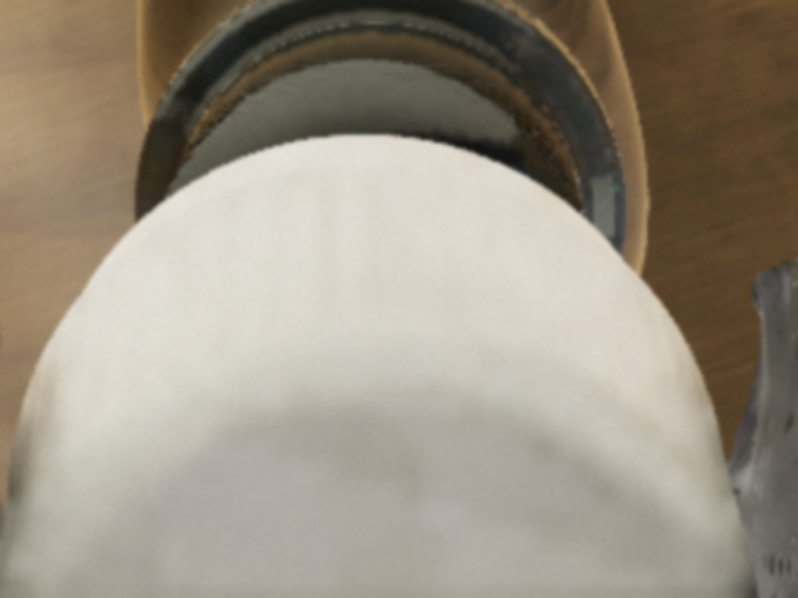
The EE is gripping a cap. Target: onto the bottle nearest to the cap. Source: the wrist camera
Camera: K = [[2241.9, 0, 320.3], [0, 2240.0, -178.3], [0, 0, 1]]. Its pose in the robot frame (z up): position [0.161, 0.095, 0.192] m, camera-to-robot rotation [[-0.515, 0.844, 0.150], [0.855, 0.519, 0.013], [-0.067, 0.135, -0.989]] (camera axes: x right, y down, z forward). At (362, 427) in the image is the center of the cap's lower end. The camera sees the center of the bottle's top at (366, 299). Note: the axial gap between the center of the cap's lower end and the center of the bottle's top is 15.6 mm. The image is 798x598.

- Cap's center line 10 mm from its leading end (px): (369, 542)
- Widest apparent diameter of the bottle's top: 458 px
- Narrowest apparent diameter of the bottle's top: 430 px
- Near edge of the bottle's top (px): (394, 78)
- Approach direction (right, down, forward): [0.07, -0.13, 0.99]
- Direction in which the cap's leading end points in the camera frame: [-0.01, -0.21, 0.98]
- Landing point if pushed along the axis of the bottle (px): (376, 309)
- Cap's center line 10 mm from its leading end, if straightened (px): (350, 524)

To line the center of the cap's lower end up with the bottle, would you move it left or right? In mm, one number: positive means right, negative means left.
-1

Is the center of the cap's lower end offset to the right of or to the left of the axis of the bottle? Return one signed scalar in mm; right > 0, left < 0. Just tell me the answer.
1

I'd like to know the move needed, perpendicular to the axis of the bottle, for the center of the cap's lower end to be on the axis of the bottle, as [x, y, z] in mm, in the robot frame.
[-0.2, -0.7, 0.0]

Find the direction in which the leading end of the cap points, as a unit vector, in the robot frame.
[-0.03, -0.11, -0.99]

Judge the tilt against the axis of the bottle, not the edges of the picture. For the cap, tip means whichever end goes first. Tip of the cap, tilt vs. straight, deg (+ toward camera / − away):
4°

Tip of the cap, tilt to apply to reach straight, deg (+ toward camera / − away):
-4°

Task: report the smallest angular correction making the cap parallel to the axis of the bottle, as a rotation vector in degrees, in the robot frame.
[6, -1, 0]
